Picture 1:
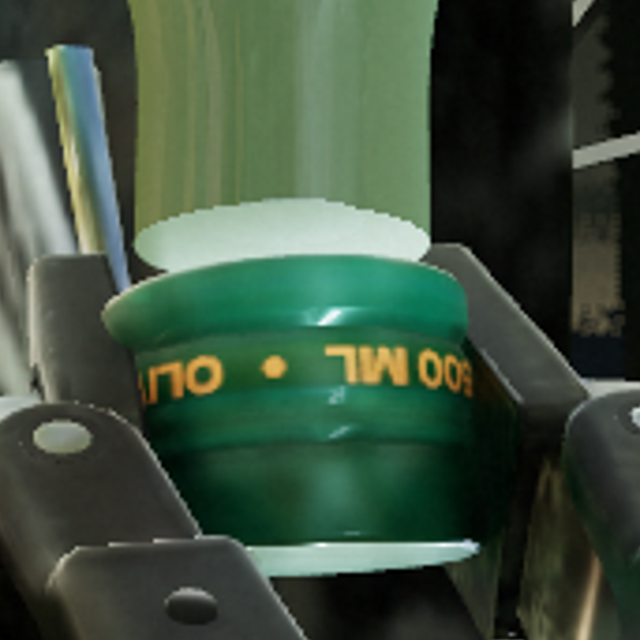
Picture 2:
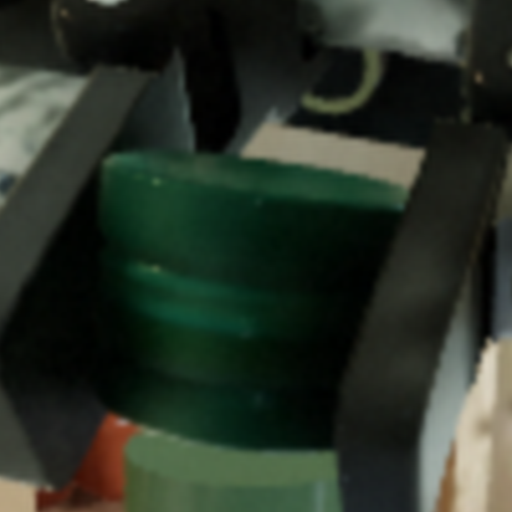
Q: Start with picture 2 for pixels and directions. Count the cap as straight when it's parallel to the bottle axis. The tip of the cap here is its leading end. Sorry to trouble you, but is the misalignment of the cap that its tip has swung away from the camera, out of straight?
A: Yes

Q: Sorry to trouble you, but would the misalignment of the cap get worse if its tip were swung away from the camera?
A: Yes

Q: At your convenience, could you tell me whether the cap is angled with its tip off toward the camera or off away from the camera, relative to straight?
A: Away

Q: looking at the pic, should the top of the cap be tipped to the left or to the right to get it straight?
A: left

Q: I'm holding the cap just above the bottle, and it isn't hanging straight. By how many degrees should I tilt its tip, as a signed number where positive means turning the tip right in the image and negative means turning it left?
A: 4°
